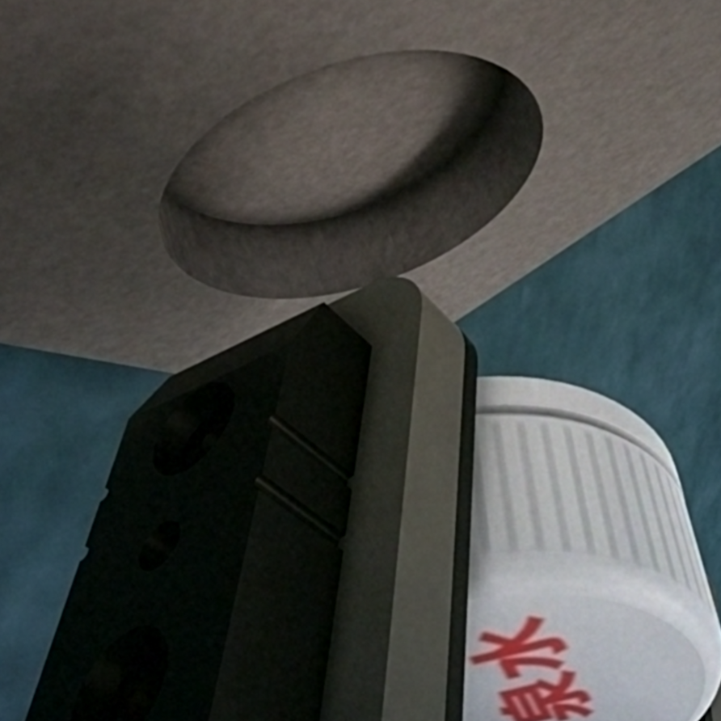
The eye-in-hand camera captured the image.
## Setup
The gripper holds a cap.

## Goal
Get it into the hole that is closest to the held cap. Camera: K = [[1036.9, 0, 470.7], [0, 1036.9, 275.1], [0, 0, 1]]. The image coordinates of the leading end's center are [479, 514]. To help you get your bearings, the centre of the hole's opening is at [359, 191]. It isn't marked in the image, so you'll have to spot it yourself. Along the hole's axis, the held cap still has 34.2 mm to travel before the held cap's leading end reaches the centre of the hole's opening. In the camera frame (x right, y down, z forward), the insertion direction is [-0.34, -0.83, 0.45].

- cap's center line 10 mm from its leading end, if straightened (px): [523, 632]
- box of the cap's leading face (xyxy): [279, 374, 676, 624]
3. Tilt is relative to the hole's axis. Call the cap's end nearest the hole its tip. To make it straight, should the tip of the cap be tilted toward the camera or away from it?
The tip should be tilted 23° toward the camera.
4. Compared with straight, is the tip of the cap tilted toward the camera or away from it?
The tip is tilted 23° away from the camera.
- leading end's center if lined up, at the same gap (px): [479, 515]
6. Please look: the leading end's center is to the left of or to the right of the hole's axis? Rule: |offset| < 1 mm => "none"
none
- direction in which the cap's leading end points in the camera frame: [-0.09, -0.64, 0.76]
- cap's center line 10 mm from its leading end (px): [492, 622]
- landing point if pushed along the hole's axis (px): [359, 189]
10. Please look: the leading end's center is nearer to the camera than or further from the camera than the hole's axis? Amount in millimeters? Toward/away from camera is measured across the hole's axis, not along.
0.3 mm nearer
